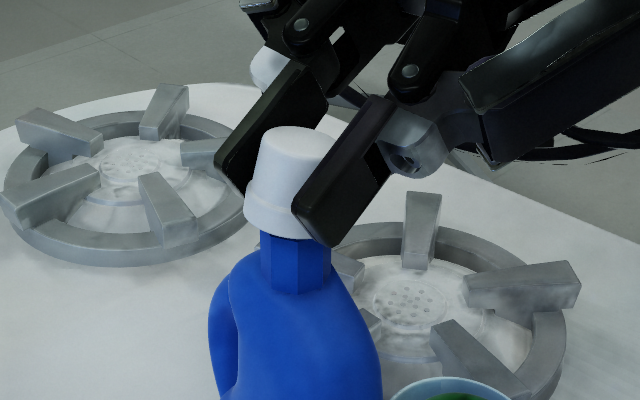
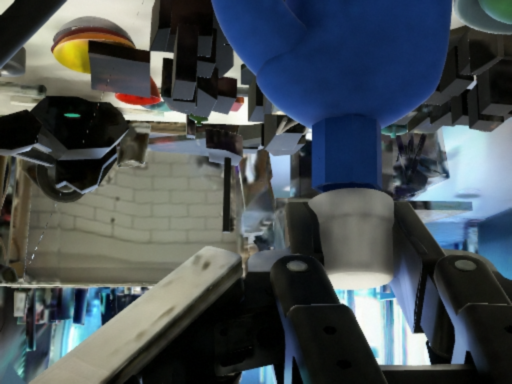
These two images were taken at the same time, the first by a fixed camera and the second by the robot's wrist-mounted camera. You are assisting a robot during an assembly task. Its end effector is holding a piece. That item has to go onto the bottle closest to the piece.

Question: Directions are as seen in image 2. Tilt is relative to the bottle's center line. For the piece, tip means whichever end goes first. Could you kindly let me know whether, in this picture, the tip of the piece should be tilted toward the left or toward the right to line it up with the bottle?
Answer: The tip should be tilted toward the right.
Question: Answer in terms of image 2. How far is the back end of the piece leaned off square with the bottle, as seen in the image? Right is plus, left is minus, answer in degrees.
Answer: 3°
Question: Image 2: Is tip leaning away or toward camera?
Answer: away
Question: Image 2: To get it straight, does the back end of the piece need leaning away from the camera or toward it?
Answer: Away from the camera
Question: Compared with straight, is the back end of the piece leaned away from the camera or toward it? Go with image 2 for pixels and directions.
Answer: Toward the camera
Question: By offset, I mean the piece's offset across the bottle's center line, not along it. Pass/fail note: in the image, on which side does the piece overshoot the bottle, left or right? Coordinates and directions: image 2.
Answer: Right
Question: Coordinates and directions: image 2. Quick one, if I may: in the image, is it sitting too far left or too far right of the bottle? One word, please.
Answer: right
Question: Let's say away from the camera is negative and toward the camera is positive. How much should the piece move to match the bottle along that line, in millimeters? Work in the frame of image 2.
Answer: +5 mm
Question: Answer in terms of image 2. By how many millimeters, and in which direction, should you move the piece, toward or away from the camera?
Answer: 5 mm toward the camera
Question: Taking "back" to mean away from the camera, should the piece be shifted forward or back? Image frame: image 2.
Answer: forward
